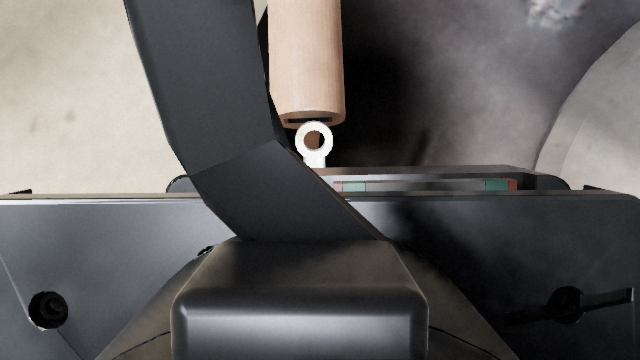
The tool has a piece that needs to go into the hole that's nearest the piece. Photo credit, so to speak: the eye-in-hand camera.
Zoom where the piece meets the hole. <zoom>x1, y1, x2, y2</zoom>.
<zoom>260, 80, 360, 180</zoom>
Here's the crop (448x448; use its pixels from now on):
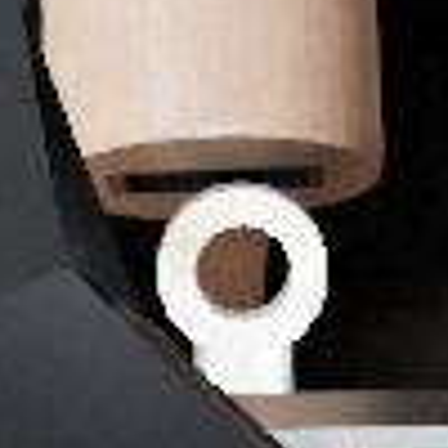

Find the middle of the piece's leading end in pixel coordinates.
(240, 184)

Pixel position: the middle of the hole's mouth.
(215, 180)

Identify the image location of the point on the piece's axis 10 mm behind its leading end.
(243, 320)

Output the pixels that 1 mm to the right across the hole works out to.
13.4

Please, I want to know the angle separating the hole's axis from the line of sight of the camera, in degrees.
75

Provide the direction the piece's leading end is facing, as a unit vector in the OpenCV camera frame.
[-0.02, -0.97, -0.24]

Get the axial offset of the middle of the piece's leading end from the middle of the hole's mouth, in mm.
1.7

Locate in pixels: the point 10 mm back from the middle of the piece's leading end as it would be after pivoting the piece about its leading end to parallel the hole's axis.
(246, 320)

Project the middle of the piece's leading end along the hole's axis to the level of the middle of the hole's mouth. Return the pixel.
(240, 162)

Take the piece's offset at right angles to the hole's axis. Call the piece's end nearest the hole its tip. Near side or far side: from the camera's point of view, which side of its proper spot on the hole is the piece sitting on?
Near side

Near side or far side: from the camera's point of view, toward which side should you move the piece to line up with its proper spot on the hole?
Far side

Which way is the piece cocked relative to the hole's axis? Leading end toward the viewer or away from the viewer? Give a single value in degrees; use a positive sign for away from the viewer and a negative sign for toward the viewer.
-21

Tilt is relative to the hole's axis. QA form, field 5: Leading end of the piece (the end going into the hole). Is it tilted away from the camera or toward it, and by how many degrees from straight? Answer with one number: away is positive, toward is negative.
-21°

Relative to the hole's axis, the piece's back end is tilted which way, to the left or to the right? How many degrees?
1° left
